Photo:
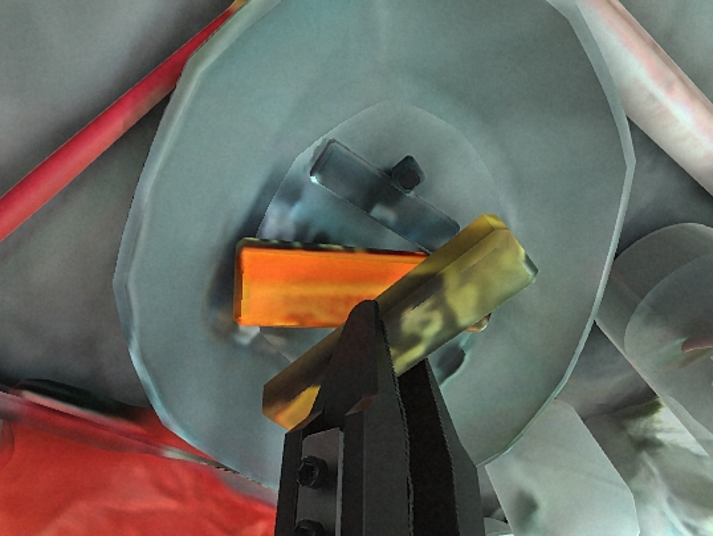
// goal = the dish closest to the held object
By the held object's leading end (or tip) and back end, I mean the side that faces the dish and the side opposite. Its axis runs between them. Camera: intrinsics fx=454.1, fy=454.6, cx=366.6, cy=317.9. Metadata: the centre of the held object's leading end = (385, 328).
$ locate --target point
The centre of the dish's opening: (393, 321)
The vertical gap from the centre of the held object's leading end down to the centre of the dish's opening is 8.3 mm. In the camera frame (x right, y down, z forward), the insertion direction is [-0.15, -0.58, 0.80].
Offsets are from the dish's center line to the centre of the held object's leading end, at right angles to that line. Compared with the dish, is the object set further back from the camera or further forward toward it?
Further forward
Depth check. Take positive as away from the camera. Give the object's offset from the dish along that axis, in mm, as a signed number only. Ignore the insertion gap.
-5.4
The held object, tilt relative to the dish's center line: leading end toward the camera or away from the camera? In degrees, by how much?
toward, 1°
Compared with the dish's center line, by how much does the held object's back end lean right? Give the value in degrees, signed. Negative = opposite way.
-1
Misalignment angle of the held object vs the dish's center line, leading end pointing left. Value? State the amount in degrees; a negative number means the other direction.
-1
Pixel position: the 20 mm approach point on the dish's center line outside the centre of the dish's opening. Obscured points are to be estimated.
(409, 370)
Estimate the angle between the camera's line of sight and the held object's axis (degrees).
39°
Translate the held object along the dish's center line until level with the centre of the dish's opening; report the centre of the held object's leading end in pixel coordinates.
(379, 309)
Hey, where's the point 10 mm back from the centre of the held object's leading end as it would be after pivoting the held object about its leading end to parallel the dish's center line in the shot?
(392, 353)
